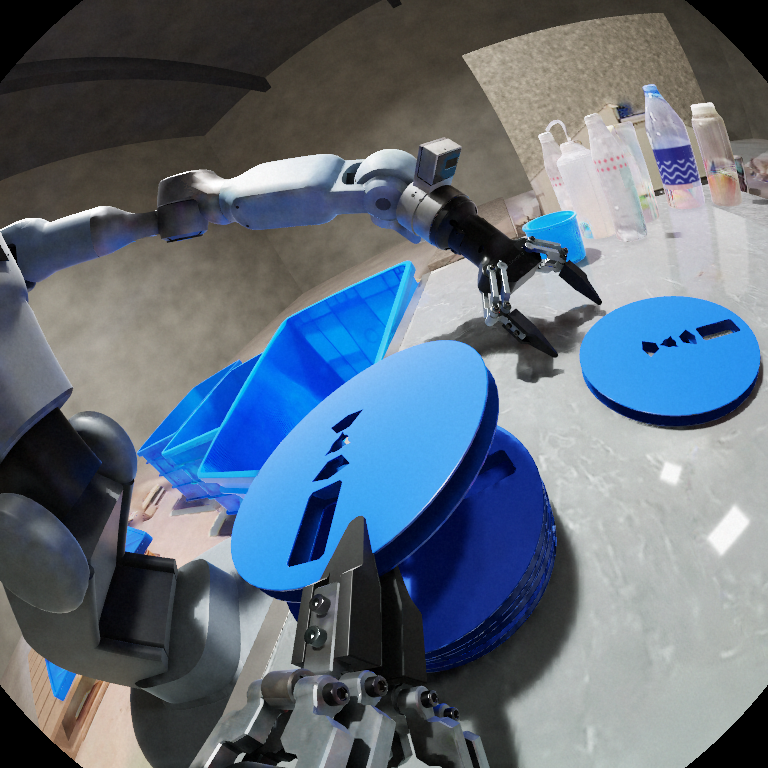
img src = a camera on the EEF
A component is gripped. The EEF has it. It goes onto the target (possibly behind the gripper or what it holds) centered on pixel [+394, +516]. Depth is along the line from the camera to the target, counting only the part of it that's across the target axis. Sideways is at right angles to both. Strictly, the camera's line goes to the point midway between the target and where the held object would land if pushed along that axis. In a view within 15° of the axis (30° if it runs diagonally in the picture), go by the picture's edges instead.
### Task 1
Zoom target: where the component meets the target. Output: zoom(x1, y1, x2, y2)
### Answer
zoom(280, 290, 750, 760)
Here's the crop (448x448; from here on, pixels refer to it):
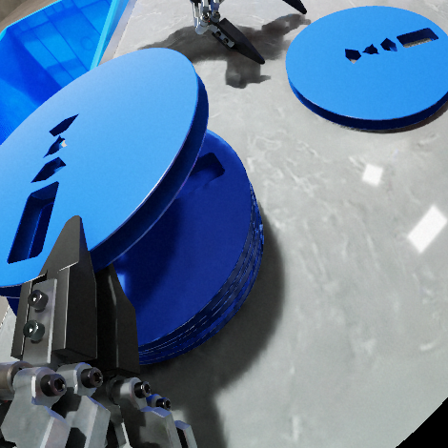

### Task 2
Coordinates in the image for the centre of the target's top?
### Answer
[109, 215]

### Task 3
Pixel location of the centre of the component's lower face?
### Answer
[68, 159]

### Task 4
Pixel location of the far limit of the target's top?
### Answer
[62, 158]

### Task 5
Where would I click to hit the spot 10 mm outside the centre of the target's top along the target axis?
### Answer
[101, 207]

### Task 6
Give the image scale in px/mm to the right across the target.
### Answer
1.6

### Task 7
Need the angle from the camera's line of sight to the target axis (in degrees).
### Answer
44.7

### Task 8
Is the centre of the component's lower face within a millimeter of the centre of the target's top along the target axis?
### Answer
No

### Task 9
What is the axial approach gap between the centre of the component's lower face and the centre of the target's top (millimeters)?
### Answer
44

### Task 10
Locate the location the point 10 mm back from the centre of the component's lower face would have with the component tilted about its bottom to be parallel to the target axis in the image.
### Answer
[59, 147]

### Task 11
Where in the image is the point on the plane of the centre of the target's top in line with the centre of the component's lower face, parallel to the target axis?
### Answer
[103, 201]

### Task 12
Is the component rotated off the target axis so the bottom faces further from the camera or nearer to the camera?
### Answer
Nearer

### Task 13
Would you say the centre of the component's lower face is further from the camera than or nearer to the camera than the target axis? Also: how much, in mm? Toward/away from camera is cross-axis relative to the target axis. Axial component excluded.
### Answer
14 mm further

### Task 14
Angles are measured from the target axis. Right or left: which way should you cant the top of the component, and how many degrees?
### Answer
Right, 4.9 degrees

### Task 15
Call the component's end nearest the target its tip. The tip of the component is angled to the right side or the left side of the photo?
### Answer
It is angled to the right side.
